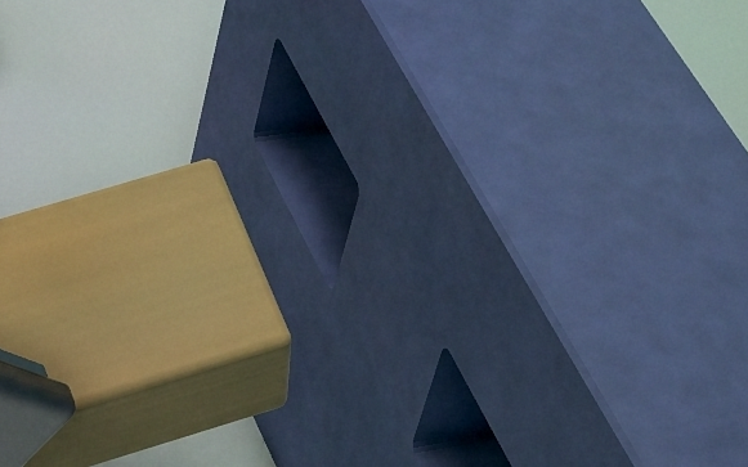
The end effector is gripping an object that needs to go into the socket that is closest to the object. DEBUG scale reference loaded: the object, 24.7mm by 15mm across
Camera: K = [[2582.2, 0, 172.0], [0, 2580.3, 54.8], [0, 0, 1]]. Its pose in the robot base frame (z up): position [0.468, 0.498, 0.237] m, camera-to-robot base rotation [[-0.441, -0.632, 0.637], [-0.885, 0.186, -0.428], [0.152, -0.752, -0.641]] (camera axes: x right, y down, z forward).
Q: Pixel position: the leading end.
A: [252, 279]

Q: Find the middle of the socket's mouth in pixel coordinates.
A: [303, 161]

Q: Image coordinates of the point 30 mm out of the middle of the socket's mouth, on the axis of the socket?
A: [54, 193]

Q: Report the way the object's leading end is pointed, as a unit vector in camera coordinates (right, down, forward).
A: [0.95, -0.27, 0.19]

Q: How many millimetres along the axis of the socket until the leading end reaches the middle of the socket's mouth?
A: 12.5 mm

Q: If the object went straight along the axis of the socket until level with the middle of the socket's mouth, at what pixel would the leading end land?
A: [357, 264]

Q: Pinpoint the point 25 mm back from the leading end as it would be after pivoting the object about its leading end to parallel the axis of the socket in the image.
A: [32, 311]

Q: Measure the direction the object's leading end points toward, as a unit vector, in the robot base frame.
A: [-0.13, -0.97, 0.22]

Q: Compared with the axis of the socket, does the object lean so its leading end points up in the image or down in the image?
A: up

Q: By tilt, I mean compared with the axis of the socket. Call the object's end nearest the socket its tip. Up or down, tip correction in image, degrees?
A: Down 8.6°

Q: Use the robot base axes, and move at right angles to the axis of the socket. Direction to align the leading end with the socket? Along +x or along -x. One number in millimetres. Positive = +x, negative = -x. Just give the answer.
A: 16.4

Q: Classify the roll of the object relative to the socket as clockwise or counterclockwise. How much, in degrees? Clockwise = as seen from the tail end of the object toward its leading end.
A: clockwise, 10.4 deg

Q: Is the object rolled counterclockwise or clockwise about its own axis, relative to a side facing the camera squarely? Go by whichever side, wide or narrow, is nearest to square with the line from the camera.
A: counterclockwise

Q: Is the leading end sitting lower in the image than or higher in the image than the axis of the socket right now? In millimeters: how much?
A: lower, 12.2 mm

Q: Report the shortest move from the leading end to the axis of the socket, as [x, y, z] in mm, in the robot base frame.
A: [16.4, -2.2, 0.1]

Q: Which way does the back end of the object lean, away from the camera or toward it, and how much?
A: Away from the camera, 9.6 degrees.

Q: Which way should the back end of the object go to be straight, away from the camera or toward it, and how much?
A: Toward the camera, 9.6 degrees.

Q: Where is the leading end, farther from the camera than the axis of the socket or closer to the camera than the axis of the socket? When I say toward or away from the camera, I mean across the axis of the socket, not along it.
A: closer

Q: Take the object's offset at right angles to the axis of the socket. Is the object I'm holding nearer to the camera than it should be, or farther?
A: It's nearer than it should be.
